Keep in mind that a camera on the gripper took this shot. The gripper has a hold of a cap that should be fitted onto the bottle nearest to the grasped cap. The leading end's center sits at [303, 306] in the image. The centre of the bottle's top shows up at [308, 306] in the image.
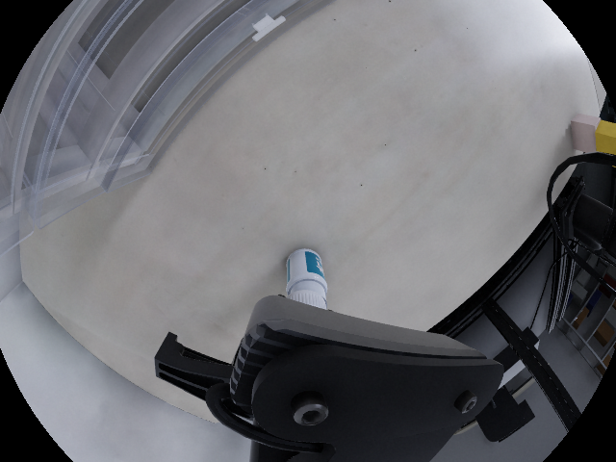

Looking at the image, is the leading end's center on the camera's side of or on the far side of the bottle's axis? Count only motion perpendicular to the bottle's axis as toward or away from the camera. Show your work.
Leading end at [303, 306], bottle at [308, 306]
Gap along the axis ≈ 1.4 mm
Pushed straight on, it lands at [303, 305]
Its miss has a component of 1.9 px towards the camera
Scale that way ≈ 0.85 px/mm
Offset = 1.9 / 0.85 = 2.2 mm
Answer: camera's side
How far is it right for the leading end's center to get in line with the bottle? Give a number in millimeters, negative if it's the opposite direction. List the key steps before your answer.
Leading end at [303, 306], bottle at [308, 306]
Gap along the axis ≈ 1.4 mm
Pushed straight on, it lands at [303, 305]
Its miss has a component of 5.0 px left
Scale that way ≈ 1.2 px/mm
Offset = 5.0 / 1.2 = 4.2 mm
Answer: 4.2
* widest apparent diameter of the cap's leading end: 43 px
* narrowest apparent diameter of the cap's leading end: 32 px
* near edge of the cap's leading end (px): [301, 289]
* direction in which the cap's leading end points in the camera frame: [-0.07, -0.37, 0.93]
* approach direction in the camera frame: [-0.08, -0.42, 0.91]
